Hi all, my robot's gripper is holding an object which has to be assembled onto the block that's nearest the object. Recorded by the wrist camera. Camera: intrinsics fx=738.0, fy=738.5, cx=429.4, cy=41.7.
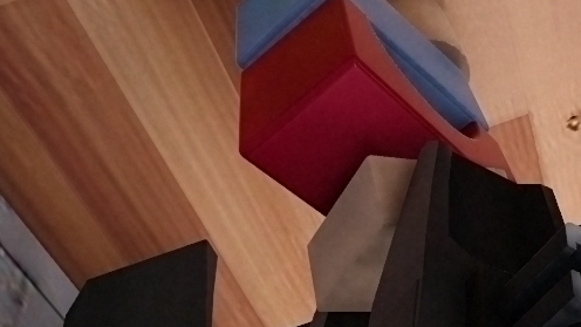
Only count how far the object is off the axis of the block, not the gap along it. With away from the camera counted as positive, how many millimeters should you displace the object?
1.6 mm
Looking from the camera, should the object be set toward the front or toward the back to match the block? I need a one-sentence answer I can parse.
It should be set toward the back.
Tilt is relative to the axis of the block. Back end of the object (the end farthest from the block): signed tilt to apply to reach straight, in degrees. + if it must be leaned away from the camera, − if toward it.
-15°
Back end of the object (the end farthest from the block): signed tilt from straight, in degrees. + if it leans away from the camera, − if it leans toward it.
15°
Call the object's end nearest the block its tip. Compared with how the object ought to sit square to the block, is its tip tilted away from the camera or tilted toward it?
Toward it
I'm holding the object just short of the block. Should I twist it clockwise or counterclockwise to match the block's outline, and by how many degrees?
Clockwise, 27 degrees.
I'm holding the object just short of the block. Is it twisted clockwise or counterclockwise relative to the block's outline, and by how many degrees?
Counterclockwise, 27 degrees.
